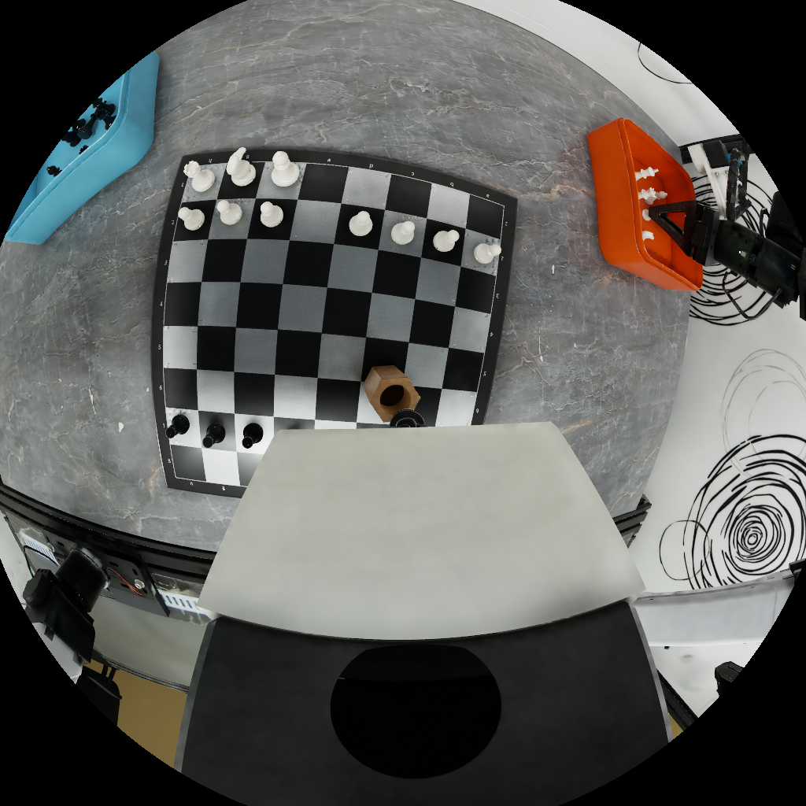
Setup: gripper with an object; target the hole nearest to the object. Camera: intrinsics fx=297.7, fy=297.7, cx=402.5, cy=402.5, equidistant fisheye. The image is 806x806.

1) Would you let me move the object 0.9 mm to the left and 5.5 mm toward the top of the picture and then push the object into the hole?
Not yet. Swing the object's tail end 12° to the right and 5° toward the top of the picture, pivoting on its leading end. Then make that move, and push it straight in.

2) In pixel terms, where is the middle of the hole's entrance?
x=395, y=400

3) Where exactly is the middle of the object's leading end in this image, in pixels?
x=407, y=423

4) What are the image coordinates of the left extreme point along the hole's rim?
x=379, y=401

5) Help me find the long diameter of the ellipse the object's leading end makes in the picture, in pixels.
34 px

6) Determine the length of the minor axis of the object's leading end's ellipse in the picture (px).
30 px

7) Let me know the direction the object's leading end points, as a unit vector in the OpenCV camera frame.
[-0.01, -0.37, 0.93]

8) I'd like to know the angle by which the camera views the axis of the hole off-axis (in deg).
20°

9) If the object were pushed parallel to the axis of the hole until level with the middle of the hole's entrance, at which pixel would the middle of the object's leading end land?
x=397, y=408

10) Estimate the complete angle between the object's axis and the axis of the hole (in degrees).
13°

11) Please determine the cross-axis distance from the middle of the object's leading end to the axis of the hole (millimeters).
5.6 mm
